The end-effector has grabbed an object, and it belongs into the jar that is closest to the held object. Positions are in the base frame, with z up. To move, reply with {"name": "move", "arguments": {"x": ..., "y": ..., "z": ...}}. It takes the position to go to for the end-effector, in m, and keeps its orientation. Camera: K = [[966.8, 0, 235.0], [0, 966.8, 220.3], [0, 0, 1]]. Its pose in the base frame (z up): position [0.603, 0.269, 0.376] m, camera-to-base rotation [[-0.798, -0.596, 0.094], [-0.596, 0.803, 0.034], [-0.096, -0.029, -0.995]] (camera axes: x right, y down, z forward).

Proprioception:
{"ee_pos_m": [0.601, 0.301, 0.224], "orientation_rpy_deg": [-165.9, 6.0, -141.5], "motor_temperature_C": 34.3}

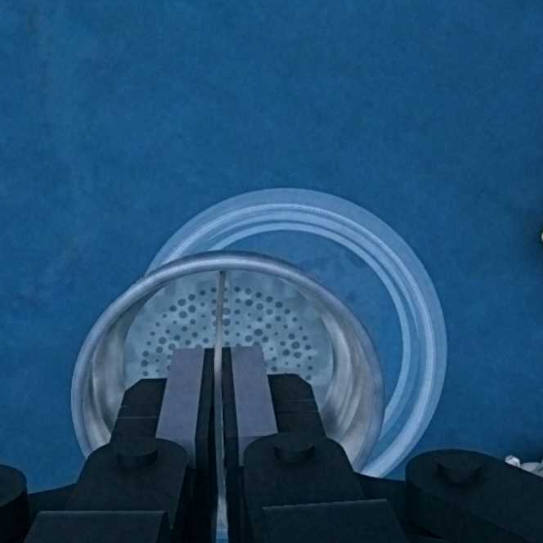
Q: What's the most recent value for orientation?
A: [-165.9, 6.0, -141.5]
